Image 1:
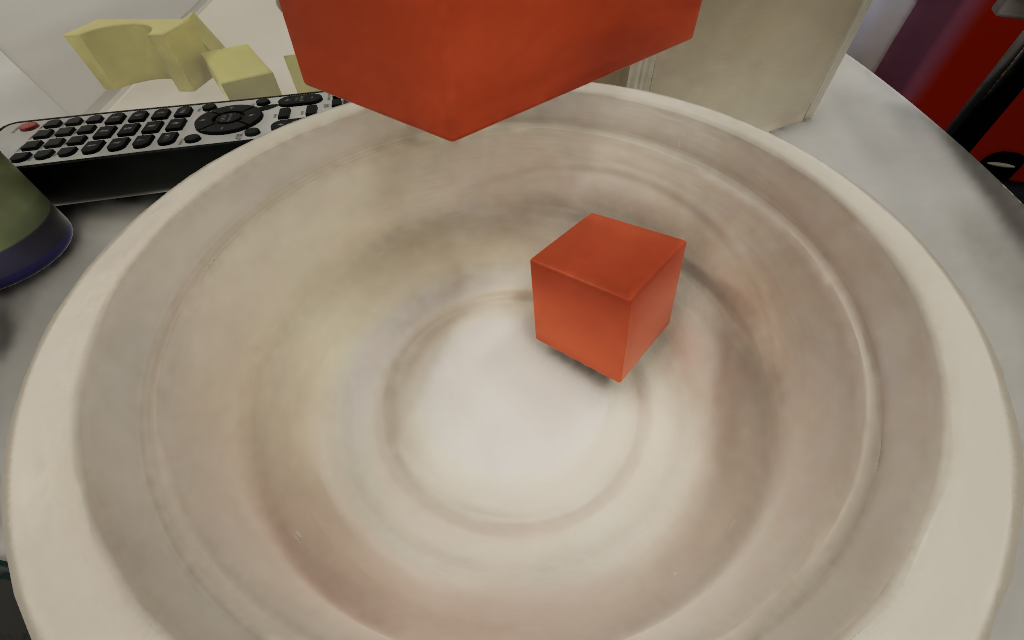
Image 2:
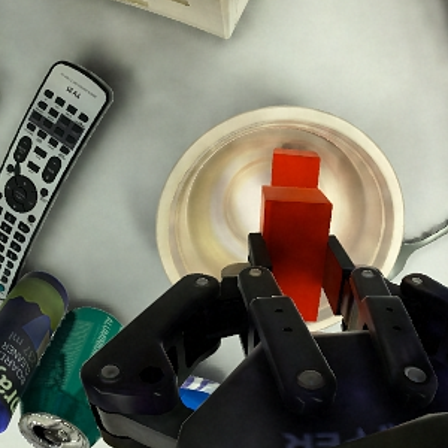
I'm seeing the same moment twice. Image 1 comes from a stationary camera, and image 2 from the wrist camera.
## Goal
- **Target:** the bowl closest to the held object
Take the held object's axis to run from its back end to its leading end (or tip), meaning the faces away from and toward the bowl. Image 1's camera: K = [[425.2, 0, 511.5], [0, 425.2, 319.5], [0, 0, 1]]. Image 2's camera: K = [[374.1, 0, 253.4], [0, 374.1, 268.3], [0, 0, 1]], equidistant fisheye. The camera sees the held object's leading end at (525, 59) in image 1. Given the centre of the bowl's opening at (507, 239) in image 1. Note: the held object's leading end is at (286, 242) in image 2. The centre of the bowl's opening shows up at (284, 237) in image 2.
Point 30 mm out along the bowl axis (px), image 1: (502, 67)
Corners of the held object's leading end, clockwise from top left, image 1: (302, 86), (561, 17), (693, 39), (452, 145)
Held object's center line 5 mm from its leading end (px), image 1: (525, 21)
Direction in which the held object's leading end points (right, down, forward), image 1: [0.00, 0.70, 0.71]
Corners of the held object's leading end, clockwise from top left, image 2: (261, 185), (320, 188), (307, 293), (255, 292)
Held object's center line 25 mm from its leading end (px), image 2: (292, 262)
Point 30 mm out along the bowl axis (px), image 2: (292, 261)
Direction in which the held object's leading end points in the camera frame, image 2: [-0.03, -0.42, 0.91]
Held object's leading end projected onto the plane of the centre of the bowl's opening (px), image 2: (279, 222)
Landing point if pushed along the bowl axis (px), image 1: (523, 208)
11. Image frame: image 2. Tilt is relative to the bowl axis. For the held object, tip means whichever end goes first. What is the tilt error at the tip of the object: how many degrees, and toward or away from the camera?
4.5° away from the camera
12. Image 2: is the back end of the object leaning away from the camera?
no
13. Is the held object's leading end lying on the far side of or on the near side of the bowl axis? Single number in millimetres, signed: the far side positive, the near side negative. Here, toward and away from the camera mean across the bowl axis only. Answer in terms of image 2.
-10.4
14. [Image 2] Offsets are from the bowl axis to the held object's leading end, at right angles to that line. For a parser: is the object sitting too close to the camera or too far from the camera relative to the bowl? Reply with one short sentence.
It is too close to the camera.
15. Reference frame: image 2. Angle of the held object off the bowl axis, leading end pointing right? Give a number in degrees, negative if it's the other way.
0.6
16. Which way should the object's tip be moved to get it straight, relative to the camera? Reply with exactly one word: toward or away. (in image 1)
away
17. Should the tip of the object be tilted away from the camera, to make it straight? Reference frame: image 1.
Yes
